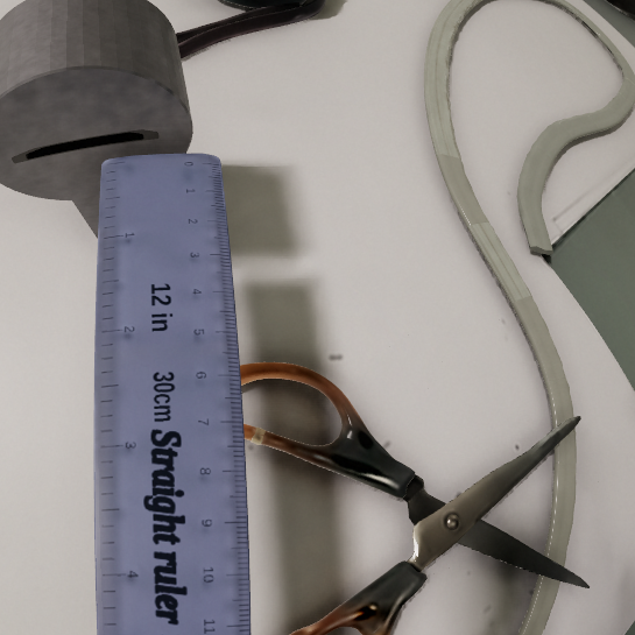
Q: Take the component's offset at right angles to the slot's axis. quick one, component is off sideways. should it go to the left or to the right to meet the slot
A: to the left
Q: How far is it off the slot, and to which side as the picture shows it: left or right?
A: 20.0 mm to the right
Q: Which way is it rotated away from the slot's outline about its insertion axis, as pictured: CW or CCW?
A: CW
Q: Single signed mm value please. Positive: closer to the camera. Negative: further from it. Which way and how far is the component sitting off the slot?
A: 3.0
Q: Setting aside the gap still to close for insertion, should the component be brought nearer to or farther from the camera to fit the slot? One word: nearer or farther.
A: farther
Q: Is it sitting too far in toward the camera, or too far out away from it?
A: Too far in toward the camera
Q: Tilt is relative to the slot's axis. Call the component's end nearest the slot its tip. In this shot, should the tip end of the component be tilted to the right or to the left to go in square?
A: It should be tilted to the left.
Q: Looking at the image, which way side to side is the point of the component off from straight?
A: Right
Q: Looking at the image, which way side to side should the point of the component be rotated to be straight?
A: Left
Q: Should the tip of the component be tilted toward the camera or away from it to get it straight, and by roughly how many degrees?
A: Toward the camera, 6°
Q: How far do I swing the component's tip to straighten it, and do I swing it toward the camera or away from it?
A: 6°, toward the camera
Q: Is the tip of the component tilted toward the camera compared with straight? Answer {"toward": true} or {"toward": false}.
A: {"toward": false}
